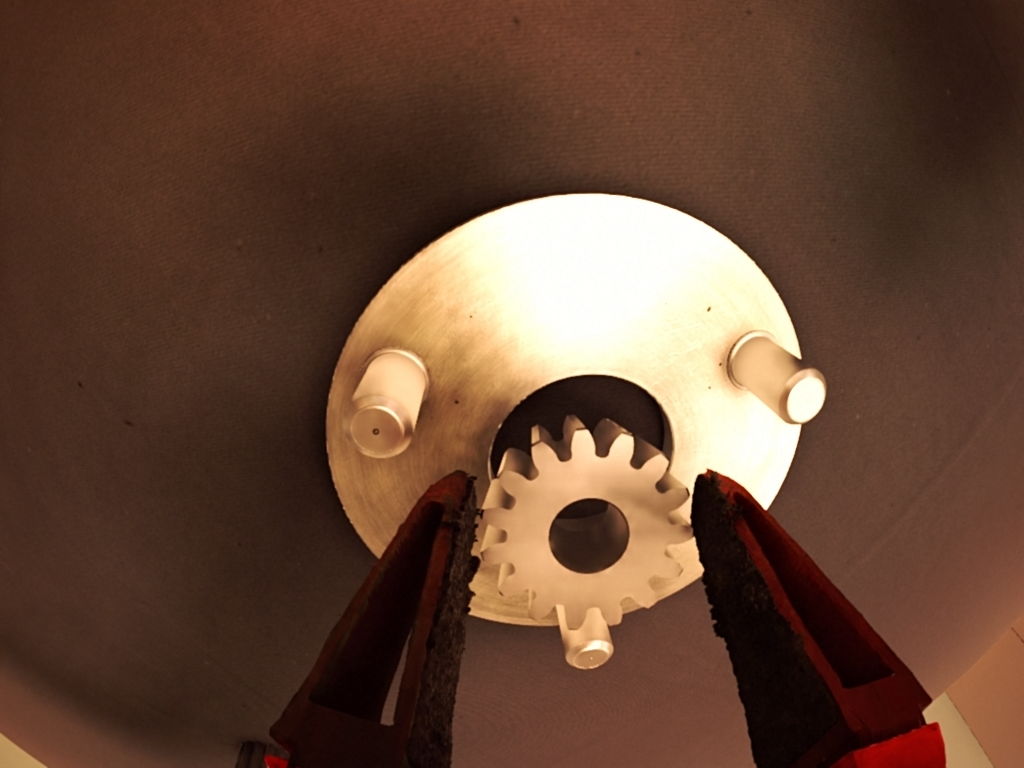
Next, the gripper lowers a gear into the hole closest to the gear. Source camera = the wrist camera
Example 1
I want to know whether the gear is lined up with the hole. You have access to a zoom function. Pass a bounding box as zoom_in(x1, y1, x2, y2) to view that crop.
zoom_in(380, 320, 720, 660)
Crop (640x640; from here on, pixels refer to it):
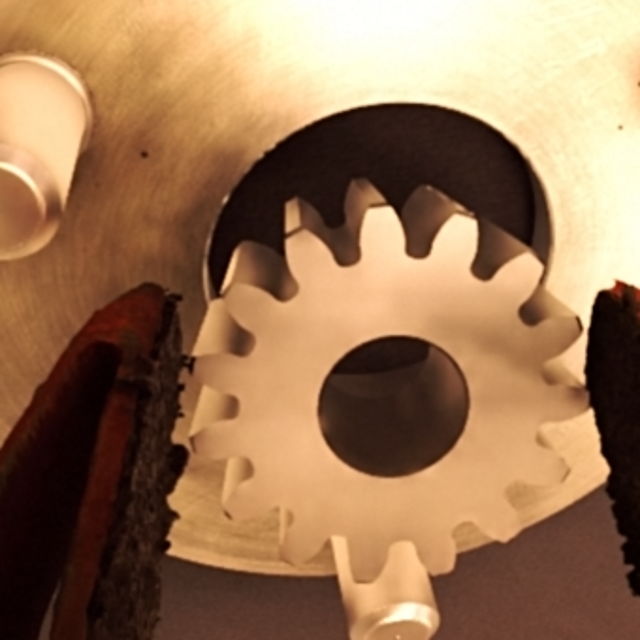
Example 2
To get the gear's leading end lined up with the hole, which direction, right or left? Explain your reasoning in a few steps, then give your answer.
Leading end at (372, 341), hole at (385, 269)
Gap along the axis ≈ 15.1 mm
Pushed straight in, it lands at (353, 278)
Its miss has a component of 33.7 px left
Scale that way ≈ 7.05 px/mm
Offset = 33.7 / 7.05 = 4.8 mm
Final answer: right
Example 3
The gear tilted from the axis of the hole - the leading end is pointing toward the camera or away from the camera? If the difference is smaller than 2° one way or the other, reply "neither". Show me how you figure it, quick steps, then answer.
Leading end at (372, 341)
20 mm back along its center line: (388, 392)
If it were straight, that would be at (403, 448)
The difference has a component of 48.8 px toward the camera
At about 6.48 px/mm, that's 48.8 / 6.48 = 7.5 mm
Its rear end leans asin(7.5 / 20) = 22° that way, so its leading end points away from the camera
Final answer: away
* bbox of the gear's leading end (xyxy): [208, 179, 532, 490]
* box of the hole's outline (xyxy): [206, 104, 551, 403]
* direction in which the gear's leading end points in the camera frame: [0.04, -0.03, 1.00]
